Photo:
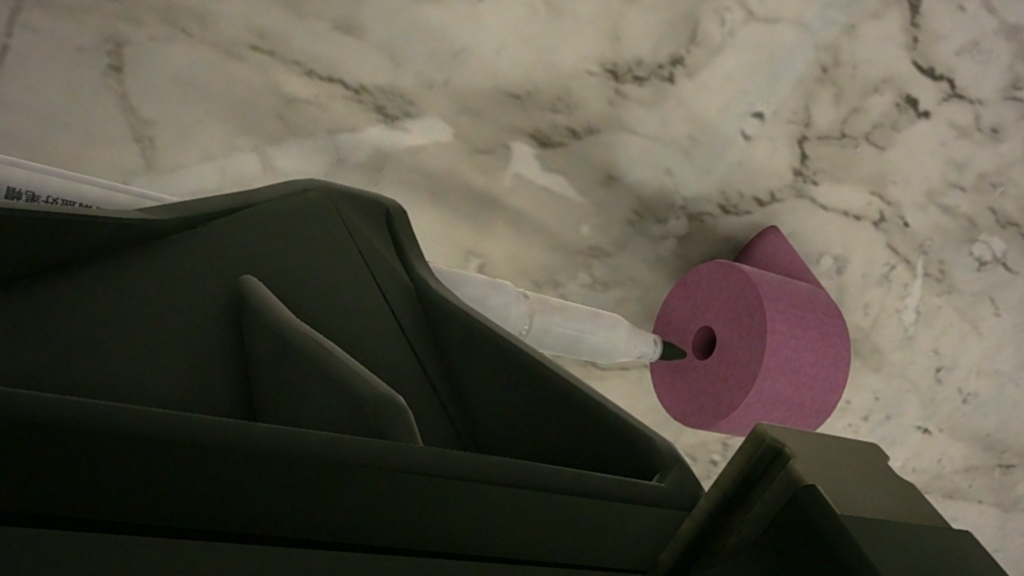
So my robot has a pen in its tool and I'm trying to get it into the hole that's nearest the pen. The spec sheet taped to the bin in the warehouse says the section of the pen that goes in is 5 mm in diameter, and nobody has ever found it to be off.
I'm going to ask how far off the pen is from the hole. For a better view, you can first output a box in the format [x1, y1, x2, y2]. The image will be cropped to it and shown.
[530, 210, 800, 480]
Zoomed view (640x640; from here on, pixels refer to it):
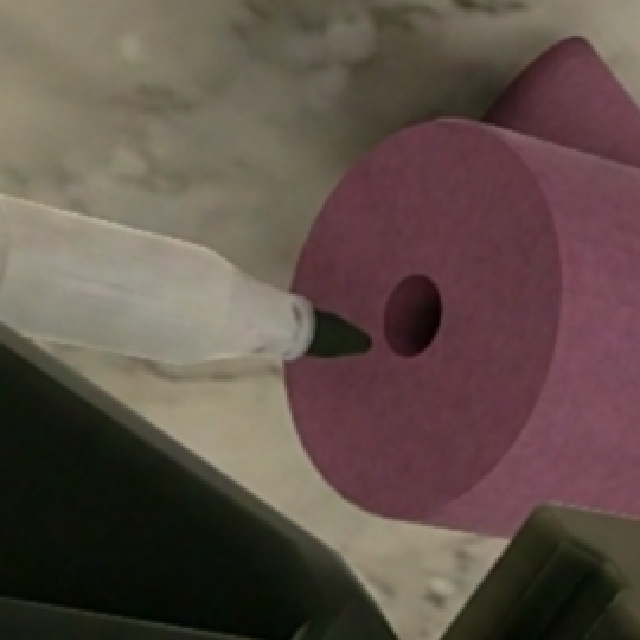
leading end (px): (369,344)
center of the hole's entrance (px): (412,315)
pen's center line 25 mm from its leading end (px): (80,281)
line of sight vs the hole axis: 48.4°
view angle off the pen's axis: 49.1°
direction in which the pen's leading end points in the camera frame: [0.84, 0.20, 0.50]
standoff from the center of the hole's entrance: 6.2 mm
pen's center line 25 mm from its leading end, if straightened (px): (80,281)
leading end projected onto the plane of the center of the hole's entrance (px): (433,358)

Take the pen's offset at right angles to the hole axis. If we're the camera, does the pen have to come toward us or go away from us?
away from us

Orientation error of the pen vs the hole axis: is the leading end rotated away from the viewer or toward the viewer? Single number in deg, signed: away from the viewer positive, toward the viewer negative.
0.2

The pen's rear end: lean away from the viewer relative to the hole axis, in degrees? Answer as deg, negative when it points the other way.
-0.2

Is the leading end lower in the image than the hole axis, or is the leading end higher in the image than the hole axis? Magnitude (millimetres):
lower, 2.7 mm

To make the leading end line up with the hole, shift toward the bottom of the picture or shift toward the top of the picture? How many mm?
up, 2.7 mm
